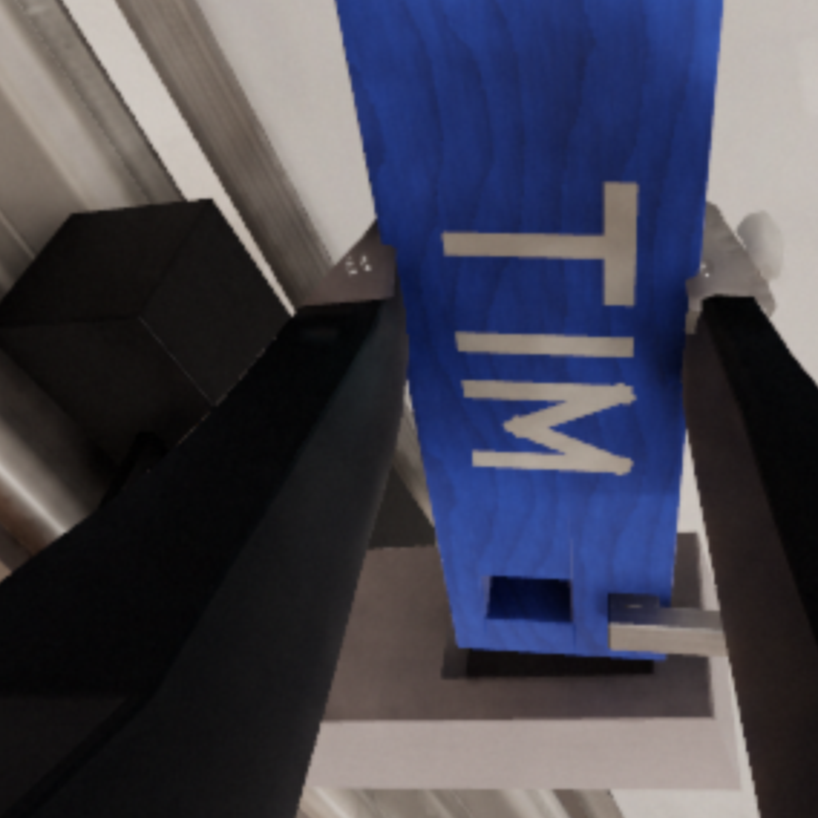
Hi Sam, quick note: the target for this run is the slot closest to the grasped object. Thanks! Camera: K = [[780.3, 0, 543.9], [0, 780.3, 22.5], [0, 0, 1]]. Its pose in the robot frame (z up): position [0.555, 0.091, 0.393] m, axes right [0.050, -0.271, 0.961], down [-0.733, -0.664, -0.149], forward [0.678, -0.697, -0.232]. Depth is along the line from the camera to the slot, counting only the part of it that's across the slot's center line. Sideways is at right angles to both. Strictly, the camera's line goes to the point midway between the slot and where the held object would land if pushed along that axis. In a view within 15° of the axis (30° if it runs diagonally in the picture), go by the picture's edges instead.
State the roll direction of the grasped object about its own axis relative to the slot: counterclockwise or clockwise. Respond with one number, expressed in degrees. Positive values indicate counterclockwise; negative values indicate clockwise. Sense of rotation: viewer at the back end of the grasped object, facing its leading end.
0

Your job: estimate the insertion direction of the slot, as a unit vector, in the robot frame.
[-0.25, -0.97, 0.00]

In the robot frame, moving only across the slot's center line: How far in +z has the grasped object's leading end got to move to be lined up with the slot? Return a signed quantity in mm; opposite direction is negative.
-5.4

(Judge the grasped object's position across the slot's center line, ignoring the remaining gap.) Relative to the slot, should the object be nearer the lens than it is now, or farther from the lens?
Farther

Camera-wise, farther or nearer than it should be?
Nearer

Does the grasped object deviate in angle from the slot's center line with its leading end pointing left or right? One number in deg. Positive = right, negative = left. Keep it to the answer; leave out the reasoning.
-12

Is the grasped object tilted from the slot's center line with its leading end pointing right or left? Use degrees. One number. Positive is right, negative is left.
-12

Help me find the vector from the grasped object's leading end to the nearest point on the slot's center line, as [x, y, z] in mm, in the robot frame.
[1.5, -0.4, -5.4]

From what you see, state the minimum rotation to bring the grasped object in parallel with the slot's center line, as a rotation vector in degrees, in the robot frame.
[-12, 3, 4]
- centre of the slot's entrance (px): [546, 638]
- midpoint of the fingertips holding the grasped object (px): [544, 245]
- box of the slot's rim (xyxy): [440, 597, 653, 679]
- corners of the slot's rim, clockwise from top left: [450, 605], [650, 597], [653, 674], [440, 679]
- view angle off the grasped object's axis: 23°
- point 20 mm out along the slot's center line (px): [517, 589]
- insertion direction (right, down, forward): [0.25, 0.82, 0.51]
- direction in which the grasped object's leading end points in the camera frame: [0.04, 0.87, 0.49]
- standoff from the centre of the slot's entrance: 9.3 mm
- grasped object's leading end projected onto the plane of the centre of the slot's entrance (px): [573, 649]
